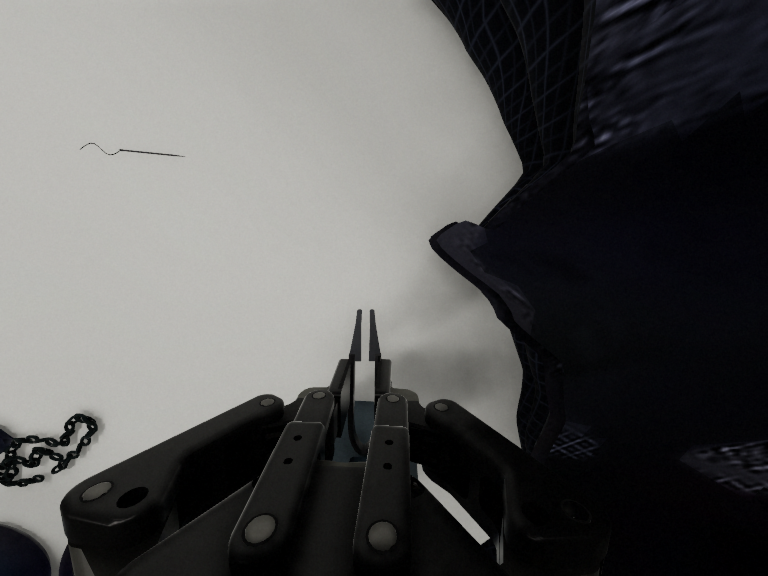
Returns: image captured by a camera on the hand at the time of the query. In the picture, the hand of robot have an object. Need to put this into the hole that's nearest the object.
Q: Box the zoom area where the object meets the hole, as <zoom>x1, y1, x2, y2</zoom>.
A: <zoom>270, 320, 440, 490</zoom>
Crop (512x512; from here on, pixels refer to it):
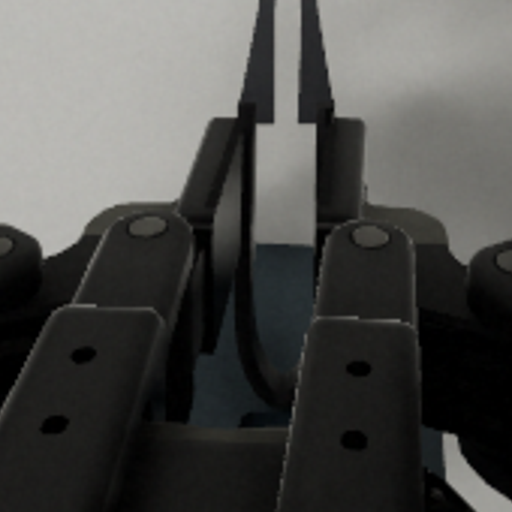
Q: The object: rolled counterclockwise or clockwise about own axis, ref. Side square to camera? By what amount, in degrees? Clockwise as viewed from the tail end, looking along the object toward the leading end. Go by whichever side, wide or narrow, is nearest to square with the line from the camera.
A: 4.0 degrees clockwise
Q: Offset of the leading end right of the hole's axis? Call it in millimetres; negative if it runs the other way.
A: -3.3
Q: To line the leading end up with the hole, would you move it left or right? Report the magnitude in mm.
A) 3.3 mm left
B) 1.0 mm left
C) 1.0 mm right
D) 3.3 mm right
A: D
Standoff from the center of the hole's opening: 2.6 mm
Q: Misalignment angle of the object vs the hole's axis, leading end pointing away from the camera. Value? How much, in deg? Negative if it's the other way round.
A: -14.1
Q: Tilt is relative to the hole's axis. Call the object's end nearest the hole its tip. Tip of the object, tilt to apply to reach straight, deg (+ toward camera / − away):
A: -14.1°
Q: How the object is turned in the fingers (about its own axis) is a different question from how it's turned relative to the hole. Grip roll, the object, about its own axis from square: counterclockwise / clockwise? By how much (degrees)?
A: 0.8 degrees counterclockwise
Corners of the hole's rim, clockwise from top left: (240, 410), (365, 418), (364, 484), (228, 475)
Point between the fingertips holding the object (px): (287, 169)
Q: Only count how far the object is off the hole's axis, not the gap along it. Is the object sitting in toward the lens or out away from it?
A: out
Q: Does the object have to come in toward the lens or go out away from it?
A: in
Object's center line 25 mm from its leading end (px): (284, 259)
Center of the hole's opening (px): (299, 445)
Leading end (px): (281, 398)
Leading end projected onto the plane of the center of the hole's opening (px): (281, 410)
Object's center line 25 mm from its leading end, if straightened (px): (284, 278)
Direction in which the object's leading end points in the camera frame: [-0.02, 1.00, 0.01]
